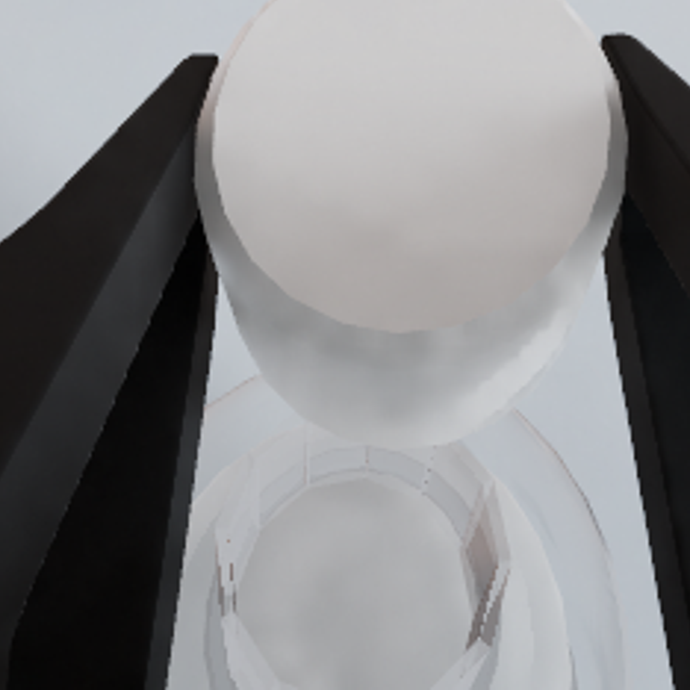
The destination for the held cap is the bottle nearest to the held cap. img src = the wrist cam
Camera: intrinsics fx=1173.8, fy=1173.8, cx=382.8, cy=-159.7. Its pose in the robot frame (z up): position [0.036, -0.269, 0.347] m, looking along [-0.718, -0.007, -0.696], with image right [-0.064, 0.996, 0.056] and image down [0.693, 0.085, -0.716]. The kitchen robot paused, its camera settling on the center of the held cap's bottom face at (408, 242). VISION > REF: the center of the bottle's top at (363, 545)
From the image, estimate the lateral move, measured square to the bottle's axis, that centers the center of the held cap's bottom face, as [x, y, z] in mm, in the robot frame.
[18.6, -1.7, 0.0]
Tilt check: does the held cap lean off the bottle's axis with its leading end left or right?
right
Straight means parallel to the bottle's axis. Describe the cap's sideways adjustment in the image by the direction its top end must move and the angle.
Right, 2.5°
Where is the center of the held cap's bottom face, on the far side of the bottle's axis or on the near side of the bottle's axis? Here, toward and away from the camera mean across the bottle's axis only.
far side
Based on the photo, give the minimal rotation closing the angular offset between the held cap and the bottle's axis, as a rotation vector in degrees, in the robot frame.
[-3, -8, 0]
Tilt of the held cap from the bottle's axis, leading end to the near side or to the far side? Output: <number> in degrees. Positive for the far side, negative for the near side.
8.8
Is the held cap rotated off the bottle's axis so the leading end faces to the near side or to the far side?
far side
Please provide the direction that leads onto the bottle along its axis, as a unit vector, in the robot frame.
[0.00, 0.00, -1.00]
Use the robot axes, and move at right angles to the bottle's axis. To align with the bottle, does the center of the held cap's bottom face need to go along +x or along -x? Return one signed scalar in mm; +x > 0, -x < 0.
18.6
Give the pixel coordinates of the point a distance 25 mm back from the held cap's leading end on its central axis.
(410, 141)
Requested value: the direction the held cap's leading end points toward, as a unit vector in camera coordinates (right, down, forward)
[0.01, 0.61, 0.79]
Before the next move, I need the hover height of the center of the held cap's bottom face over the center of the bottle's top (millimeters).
32.8 mm
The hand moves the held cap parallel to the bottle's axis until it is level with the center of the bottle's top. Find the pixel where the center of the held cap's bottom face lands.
(389, 372)
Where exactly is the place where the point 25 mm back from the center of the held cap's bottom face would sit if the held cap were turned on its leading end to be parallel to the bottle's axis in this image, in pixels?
(429, 103)
